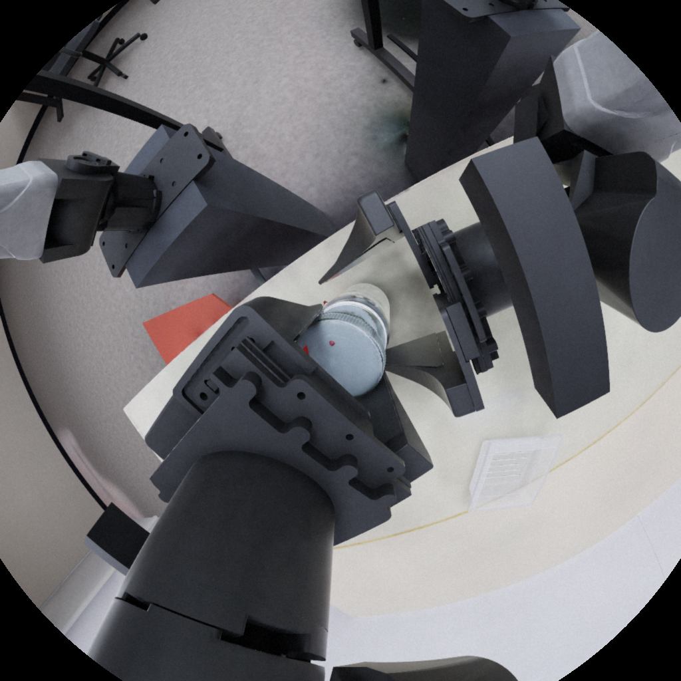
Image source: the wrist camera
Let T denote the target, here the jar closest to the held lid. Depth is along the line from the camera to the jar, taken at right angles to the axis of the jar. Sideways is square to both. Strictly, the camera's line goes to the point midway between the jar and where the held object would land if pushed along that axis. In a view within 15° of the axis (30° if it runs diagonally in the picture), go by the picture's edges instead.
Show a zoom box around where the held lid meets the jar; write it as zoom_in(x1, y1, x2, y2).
zoom_in(270, 270, 430, 430)
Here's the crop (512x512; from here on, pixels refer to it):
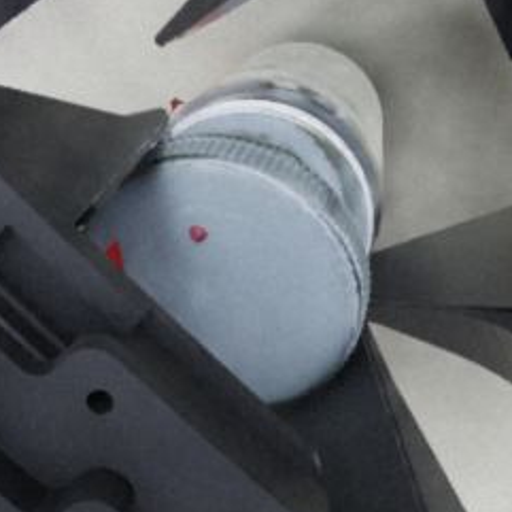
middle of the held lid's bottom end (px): (227, 266)
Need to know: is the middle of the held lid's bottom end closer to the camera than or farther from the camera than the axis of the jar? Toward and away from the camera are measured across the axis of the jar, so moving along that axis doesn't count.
farther
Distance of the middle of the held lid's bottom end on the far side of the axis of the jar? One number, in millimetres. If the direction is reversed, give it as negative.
6
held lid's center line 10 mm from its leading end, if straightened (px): (218, 286)
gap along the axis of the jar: 7 mm
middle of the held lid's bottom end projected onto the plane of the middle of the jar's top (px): (233, 254)
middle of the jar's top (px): (248, 227)
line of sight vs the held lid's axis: 34°
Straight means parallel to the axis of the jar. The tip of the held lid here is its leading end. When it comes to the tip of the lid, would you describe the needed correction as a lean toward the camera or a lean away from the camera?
Away
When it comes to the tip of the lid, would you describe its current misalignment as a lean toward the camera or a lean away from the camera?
Toward
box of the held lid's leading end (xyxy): [94, 132, 371, 382]
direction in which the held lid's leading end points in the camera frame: [0.27, -0.45, 0.85]
